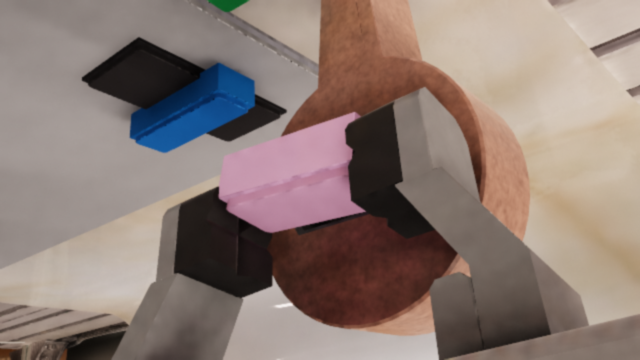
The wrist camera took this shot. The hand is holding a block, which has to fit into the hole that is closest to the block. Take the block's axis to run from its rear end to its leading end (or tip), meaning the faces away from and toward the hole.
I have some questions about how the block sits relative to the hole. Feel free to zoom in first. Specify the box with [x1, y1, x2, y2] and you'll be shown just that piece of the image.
[230, 40, 550, 360]
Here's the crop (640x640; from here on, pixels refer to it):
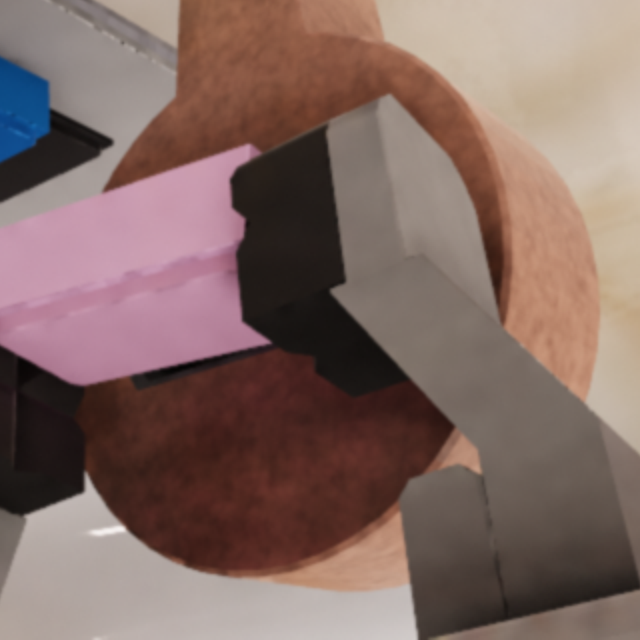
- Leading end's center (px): (202, 313)
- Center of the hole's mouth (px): (251, 291)
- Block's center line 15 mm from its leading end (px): (107, 249)
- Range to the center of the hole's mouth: 13.2 cm
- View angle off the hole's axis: 41 degrees
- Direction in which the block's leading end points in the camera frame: [0.60, 0.42, 0.69]
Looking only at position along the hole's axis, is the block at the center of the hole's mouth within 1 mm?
No
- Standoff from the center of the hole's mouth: 9.2 mm
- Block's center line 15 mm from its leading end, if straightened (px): (97, 275)
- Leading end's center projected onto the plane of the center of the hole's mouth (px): (258, 334)
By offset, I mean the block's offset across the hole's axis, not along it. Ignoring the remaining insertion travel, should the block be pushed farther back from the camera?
Yes.
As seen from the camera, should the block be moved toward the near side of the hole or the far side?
far
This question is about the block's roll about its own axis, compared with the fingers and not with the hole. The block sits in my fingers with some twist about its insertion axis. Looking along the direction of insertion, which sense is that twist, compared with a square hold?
Clockwise
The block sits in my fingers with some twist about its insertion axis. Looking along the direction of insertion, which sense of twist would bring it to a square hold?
Counterclockwise
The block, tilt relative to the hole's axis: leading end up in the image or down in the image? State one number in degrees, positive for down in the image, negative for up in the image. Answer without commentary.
+10
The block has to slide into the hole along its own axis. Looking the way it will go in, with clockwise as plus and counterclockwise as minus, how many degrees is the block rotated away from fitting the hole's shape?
+2°
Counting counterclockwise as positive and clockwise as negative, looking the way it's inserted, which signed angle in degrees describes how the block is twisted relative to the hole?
-2°
